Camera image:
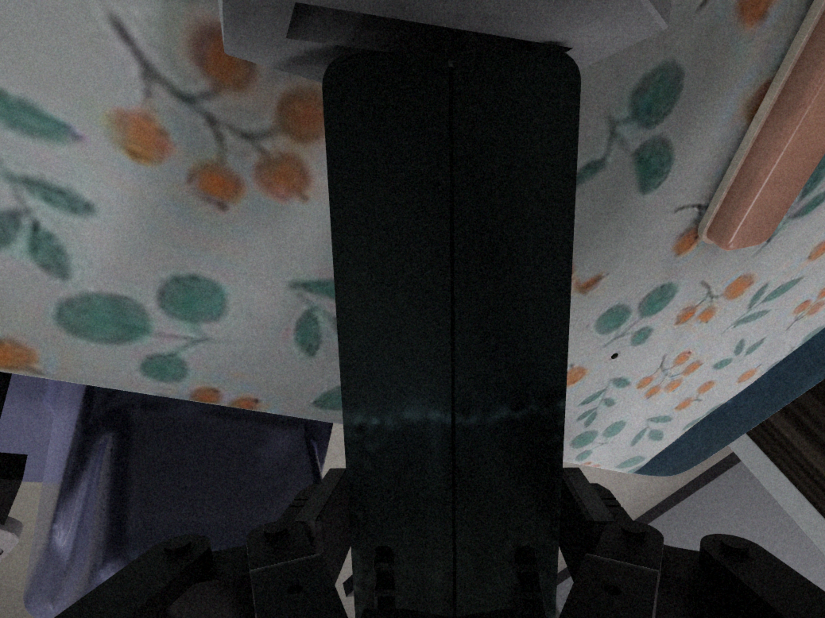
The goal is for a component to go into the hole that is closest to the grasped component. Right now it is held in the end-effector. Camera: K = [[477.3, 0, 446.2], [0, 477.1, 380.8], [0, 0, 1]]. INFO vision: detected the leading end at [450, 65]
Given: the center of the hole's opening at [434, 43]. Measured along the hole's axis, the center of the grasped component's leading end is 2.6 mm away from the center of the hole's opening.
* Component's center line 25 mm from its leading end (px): [451, 172]
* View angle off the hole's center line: 71.8 degrees
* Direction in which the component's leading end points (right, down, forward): [-0.01, -0.97, -0.23]
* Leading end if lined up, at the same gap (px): [434, 56]
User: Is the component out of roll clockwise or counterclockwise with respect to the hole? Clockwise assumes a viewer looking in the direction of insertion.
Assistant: Counterclockwise
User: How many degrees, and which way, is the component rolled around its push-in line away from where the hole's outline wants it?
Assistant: 24.5° counterclockwise.
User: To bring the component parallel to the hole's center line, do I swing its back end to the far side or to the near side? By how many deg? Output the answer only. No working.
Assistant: Far side, 4.0 degrees
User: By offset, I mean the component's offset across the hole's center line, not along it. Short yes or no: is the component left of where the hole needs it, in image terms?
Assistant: No
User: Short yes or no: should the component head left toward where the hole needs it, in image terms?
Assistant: Yes
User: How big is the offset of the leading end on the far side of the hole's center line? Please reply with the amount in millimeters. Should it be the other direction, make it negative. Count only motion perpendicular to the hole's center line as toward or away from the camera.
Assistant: 7.0
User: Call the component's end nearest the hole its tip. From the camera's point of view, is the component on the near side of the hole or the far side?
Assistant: The far side.
